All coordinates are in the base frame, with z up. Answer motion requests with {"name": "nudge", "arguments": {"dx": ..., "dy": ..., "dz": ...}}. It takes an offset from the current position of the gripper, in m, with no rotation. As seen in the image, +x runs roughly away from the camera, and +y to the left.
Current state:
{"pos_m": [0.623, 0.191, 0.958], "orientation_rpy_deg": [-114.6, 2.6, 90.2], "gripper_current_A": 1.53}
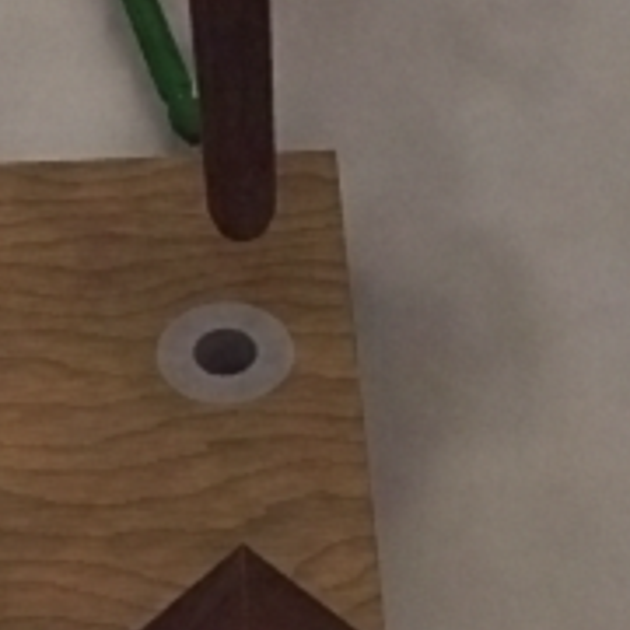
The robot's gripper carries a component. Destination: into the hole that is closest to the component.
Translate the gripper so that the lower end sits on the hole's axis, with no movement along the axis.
{"name": "nudge", "arguments": {"dx": -0.001, "dy": 0.004, "dz": 0.000}}
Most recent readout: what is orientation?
[-114.6, 2.6, 90.2]
